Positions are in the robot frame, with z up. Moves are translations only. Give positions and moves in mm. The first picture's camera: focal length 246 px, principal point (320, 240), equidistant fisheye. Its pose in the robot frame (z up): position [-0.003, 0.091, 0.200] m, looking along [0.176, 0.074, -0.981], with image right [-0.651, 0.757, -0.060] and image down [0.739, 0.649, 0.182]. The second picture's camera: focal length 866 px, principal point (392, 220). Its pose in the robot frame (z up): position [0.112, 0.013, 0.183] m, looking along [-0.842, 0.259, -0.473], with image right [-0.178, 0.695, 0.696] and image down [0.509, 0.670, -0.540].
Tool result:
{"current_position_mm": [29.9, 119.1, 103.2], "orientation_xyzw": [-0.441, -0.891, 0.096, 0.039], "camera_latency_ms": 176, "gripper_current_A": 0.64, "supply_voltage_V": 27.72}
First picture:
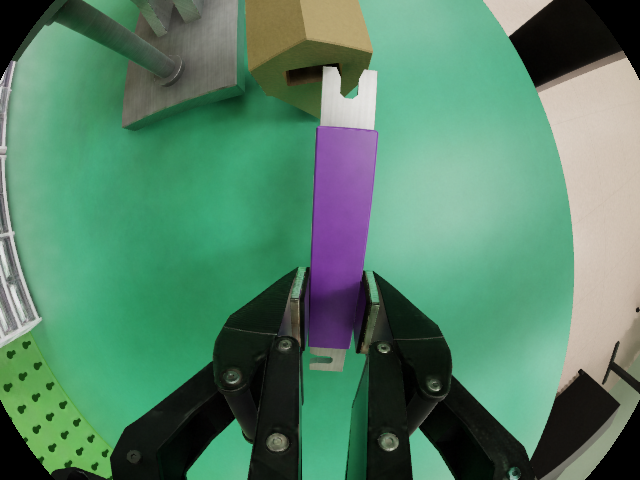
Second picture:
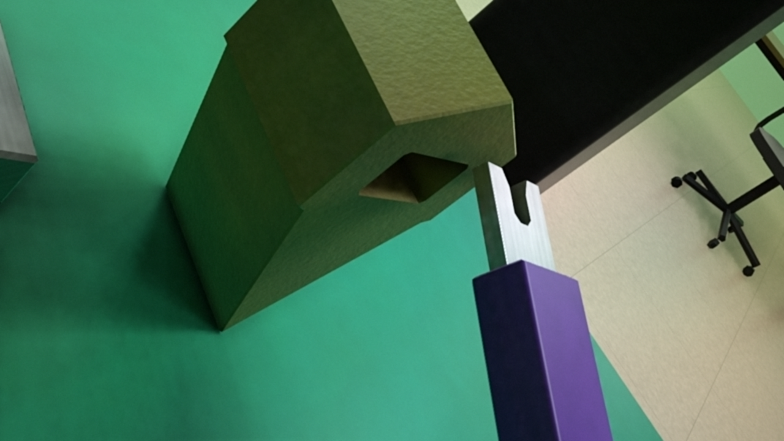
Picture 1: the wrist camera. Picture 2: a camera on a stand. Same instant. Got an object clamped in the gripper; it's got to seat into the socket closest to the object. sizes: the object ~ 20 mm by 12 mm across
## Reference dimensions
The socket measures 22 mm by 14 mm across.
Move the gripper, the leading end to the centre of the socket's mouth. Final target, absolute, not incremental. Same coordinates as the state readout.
[35.5, 106.5, 91.7]
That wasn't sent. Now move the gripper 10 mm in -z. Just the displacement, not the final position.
[0.0, 0.0, -10.0]
